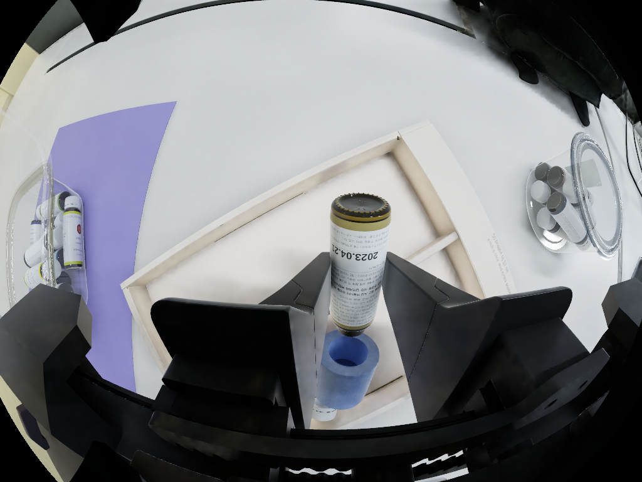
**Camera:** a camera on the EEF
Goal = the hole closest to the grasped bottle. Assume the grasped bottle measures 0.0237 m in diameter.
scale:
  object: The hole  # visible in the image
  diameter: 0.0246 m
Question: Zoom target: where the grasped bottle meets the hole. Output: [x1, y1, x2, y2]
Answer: [220, 160, 470, 410]
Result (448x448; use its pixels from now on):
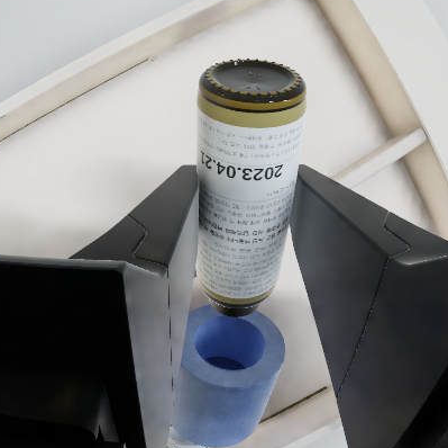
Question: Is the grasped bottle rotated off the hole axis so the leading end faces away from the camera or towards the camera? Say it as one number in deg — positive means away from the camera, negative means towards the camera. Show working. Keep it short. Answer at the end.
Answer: Leading end at [235, 296]
50 mm back along its center line: [247, 155]
If it were straight, that would be at [263, 144]
The difference has a component of 11.2 px towards the camera
At about 1.73 px/mm, that's 11.2 / 1.73 = 6.5 mm
Its tail end leans asin(6.5 / 50) = 7° that way, so its leading end points away from the camera
Final answer: 7
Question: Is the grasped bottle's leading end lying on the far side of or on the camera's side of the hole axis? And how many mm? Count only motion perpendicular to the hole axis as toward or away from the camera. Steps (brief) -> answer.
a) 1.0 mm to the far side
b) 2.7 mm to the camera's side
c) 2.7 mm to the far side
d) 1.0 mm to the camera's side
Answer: Leading end at [235, 296], hole at [230, 341]
Gap along the axis ≈ 24.4 mm
Pushed straight in, it lands at [224, 346]
Its miss has a component of 5.9 px towards the camera
Scale that way ≈ 2.2 px/mm
Offset = 5.9 / 2.2 = 2.7 mm
Final answer: b
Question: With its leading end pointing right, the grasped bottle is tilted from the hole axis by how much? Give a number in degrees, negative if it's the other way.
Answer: 4
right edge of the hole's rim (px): [265, 348]
